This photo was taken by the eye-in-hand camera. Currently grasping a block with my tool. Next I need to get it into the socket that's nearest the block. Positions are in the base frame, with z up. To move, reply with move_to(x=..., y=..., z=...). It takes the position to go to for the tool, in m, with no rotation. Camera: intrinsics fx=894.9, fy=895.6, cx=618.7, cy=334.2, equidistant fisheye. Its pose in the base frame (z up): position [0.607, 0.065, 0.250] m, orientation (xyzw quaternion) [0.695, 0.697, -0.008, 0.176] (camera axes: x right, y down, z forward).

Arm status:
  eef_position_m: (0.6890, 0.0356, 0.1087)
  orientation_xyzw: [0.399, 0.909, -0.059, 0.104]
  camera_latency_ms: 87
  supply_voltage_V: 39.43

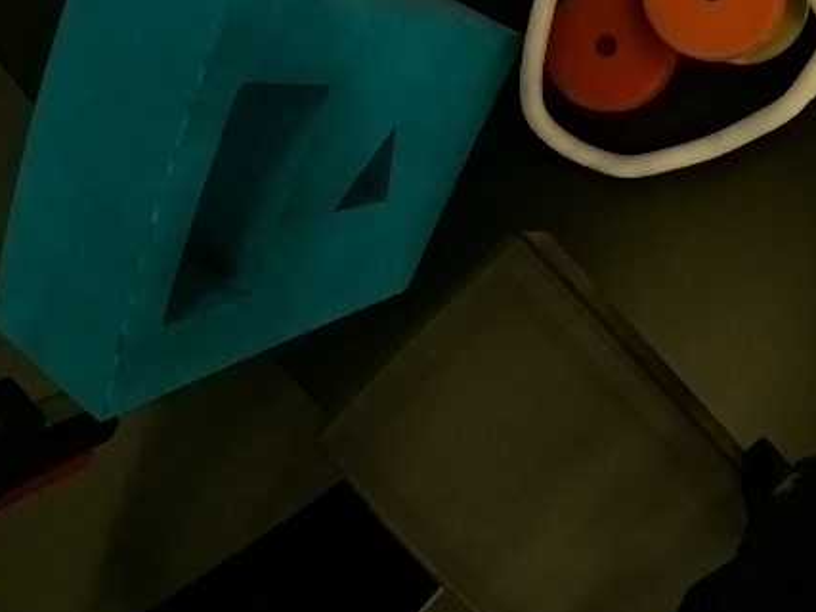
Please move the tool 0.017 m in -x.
move_to(x=0.6720, y=0.0356, z=0.1087)
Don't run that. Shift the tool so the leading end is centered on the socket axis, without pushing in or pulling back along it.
move_to(x=0.6915, y=0.0341, z=0.1020)
